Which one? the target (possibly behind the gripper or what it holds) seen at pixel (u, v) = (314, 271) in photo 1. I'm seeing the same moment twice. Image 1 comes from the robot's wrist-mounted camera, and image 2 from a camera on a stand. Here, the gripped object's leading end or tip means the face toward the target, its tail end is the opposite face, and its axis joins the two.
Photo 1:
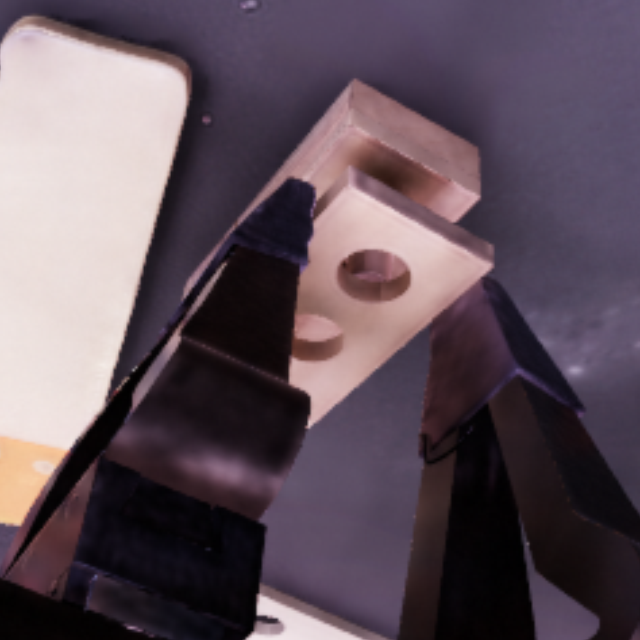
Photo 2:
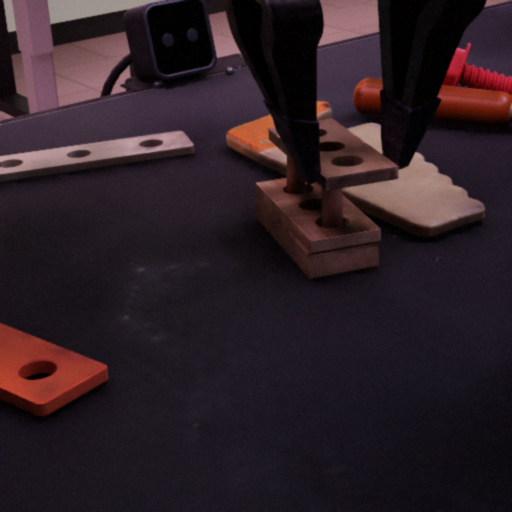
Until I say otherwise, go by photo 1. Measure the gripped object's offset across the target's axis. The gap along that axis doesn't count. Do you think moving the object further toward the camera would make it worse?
Yes
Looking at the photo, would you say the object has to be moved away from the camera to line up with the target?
Yes
